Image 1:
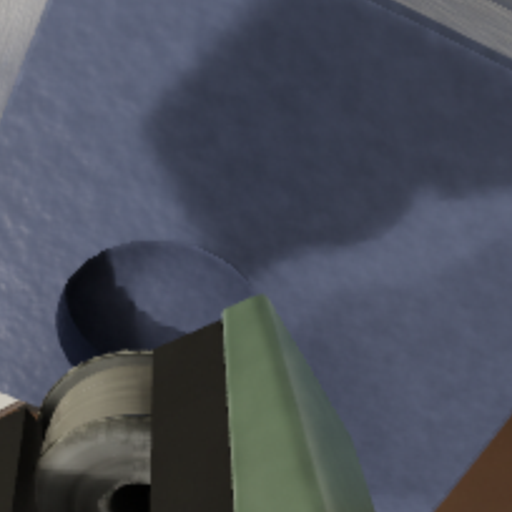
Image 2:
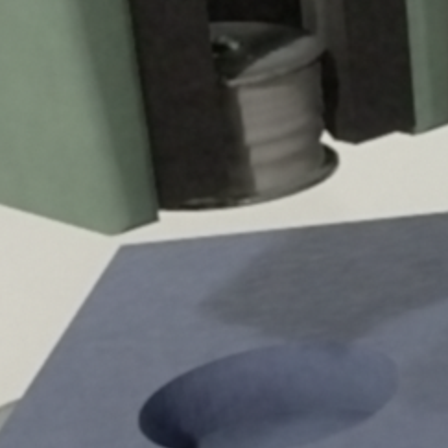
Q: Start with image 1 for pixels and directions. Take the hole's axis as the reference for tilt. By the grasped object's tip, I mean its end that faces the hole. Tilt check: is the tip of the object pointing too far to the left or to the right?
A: left
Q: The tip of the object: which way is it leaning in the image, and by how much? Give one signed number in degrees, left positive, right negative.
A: 4°
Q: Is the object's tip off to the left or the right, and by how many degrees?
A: The left, 4°
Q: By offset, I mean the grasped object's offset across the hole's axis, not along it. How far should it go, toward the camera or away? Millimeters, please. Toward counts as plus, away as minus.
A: -1.8 mm
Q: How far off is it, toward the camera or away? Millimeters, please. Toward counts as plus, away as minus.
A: +1.8 mm
